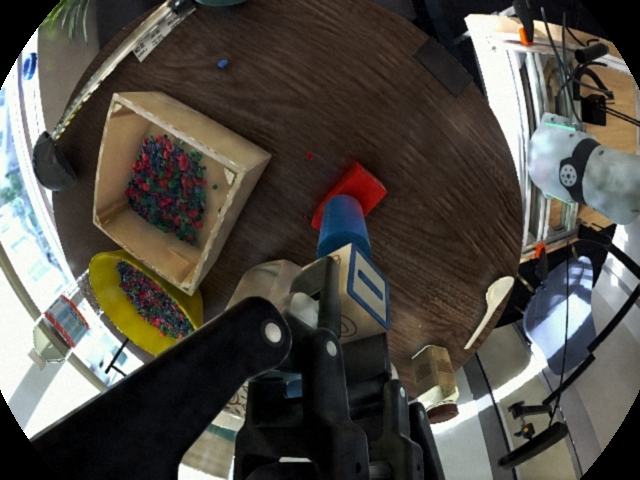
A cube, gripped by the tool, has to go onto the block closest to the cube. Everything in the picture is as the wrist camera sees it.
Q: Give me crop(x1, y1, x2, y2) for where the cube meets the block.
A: crop(260, 180, 390, 310)
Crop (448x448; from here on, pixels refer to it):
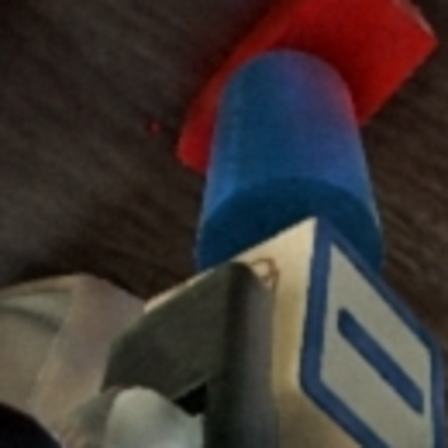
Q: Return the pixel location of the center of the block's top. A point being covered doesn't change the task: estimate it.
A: (290, 262)
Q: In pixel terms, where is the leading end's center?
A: (292, 325)
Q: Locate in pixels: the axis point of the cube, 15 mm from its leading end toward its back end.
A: (280, 407)
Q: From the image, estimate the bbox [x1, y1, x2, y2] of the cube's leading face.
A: [143, 206, 441, 416]
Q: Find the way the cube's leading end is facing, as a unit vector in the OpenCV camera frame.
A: [0.17, -0.60, 0.78]
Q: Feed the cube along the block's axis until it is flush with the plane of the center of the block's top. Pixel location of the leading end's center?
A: (291, 265)
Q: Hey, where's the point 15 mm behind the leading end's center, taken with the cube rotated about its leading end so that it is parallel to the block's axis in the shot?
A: (293, 396)
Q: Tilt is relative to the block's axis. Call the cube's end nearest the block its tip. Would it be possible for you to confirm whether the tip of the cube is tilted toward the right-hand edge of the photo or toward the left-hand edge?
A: It is tilted toward the right-hand edge.
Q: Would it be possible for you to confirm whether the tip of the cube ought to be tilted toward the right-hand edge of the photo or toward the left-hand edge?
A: It ought to be tilted toward the left-hand edge.
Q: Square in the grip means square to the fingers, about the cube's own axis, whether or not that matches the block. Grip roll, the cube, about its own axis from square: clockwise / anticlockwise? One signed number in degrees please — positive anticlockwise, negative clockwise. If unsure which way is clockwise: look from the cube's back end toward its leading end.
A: 0
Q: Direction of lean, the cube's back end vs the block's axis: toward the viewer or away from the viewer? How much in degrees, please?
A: away, 8°
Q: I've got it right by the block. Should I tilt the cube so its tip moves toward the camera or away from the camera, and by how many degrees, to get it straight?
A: Tip away from the camera, 8°
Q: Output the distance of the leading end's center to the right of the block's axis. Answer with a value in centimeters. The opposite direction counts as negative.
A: +0.02
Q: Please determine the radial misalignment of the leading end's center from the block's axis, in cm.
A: 0.06 cm
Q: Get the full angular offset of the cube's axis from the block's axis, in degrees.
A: 10°
